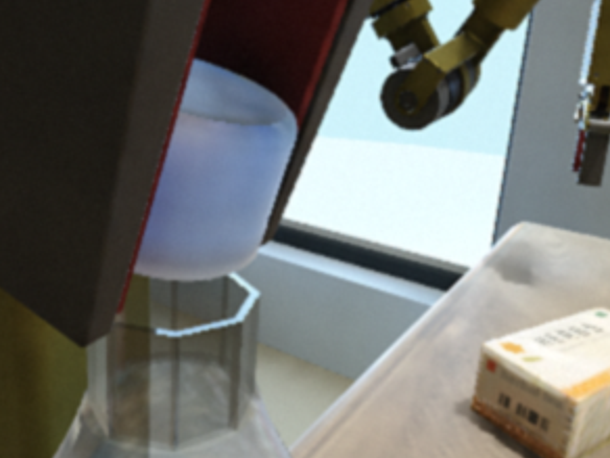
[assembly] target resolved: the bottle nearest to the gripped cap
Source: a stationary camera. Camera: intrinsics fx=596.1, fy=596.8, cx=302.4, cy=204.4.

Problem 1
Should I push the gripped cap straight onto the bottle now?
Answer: Not yet. Swing the gripped cap's back end 13° left and 12° away from the camera, pivoting on its leading end. Move the gripped cap 3 mm right and 2 mm toward the camera. Then guide it straight on.
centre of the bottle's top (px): x=175, y=294
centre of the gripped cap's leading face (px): x=157, y=221
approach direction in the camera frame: [-0.08, 0.96, 0.27]
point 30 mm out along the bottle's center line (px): x=179, y=100
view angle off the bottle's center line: 65°
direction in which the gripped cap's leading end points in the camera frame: [-0.33, 0.86, 0.40]
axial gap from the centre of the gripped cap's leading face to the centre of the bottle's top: 11 mm
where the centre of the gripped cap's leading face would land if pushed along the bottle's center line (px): x=156, y=289
